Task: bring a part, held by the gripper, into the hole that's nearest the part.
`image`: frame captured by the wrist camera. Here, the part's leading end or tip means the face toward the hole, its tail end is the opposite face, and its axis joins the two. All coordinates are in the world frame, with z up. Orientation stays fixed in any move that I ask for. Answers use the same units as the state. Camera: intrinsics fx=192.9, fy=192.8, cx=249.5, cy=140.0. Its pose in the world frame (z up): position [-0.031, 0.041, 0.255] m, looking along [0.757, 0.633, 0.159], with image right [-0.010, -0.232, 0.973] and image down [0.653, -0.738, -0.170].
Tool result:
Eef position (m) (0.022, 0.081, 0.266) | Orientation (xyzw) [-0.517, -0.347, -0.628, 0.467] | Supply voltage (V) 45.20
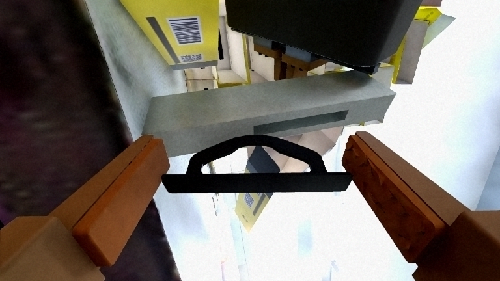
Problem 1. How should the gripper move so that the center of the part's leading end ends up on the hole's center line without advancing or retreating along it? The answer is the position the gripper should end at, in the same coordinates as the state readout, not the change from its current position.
(0.033, 0.080, 0.297)
